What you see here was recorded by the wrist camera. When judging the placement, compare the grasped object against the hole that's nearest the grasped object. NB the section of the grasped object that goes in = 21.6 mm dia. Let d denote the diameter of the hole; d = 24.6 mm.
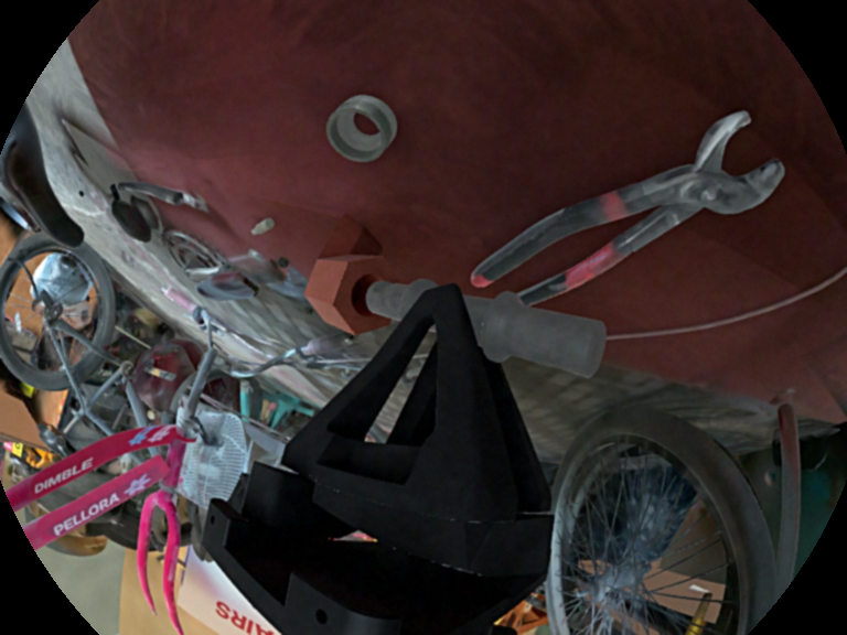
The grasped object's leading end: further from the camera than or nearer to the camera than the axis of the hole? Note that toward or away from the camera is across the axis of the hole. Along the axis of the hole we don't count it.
nearer
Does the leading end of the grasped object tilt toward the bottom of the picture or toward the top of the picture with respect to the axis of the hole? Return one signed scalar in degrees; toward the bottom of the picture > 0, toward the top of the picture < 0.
0
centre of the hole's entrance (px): (369, 295)
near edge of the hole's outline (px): (351, 291)
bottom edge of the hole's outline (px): (365, 316)
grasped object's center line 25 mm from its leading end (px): (411, 304)
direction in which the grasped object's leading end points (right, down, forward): [-0.68, -0.18, 0.71]
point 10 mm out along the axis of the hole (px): (379, 297)
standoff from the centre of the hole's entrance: 22.2 mm
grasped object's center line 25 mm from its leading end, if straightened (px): (411, 304)
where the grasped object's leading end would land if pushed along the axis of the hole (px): (356, 291)
